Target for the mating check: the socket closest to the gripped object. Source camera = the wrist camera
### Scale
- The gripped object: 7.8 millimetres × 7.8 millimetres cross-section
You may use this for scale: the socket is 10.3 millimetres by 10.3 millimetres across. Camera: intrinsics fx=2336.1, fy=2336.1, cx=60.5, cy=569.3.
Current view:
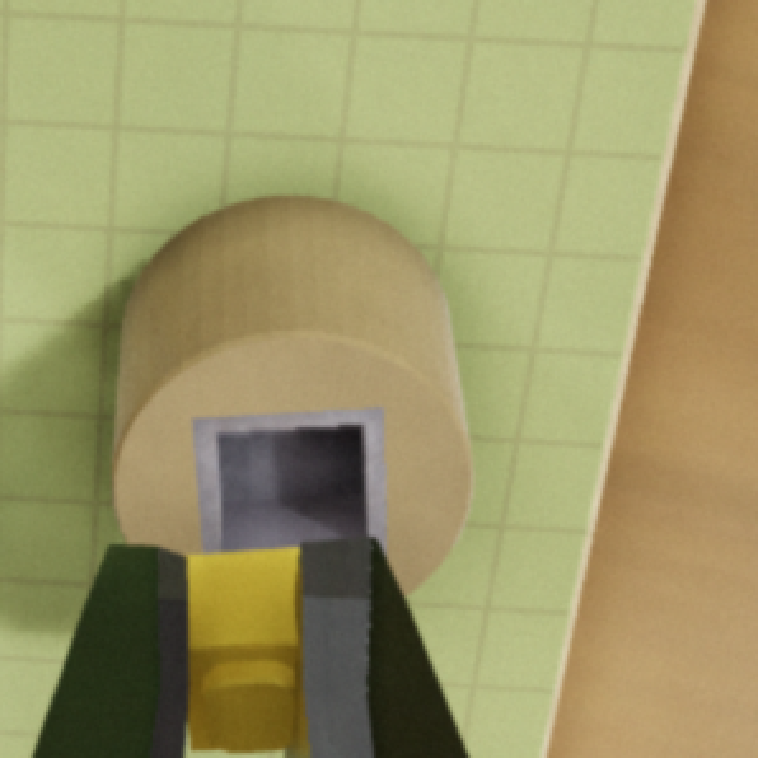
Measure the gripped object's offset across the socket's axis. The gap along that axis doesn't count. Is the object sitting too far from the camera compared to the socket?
No
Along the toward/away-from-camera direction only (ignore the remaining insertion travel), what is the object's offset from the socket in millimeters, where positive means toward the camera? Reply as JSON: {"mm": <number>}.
{"mm": 3.7}
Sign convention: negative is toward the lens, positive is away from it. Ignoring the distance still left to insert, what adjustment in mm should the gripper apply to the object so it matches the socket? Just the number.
3.7
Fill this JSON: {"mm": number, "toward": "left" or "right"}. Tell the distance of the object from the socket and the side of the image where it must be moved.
{"mm": 3.0, "toward": "right"}
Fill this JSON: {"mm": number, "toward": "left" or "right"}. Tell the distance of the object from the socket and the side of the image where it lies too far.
{"mm": 3.0, "toward": "left"}
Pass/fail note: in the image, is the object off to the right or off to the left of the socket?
Off to the left
